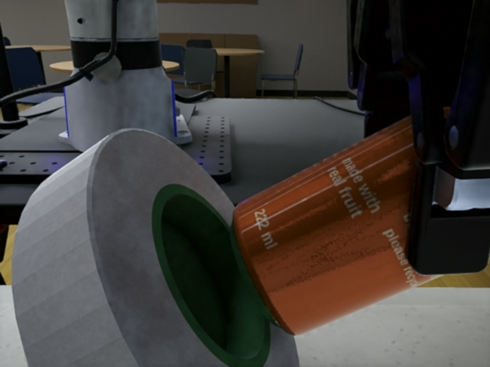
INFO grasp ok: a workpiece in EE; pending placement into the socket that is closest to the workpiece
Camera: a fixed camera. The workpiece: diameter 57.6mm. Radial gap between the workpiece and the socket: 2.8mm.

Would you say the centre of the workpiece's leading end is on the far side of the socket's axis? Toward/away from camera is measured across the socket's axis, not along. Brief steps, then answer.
Leading end at (257, 272), socket at (218, 269)
Gap along the axis ≈ 5.0 mm
Pushed straight in, it lands at (247, 277)
Its miss has a component of 22.5 px away from the camera
Scale that way ≈ 0.96 px/mm
Offset = 22.5 / 0.96 = 23.4 mm
Answer: Yes
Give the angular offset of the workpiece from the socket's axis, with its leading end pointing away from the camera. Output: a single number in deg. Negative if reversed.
-4
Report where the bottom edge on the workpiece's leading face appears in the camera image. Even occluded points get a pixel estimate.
(283, 327)
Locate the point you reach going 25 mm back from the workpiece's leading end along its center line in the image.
(312, 246)
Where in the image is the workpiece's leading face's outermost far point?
(268, 264)
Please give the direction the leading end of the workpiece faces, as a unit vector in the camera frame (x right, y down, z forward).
[-0.87, 0.45, 0.19]
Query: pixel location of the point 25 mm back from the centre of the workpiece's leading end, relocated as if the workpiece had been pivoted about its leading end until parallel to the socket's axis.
(310, 244)
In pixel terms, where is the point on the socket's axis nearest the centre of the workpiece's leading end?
(229, 263)
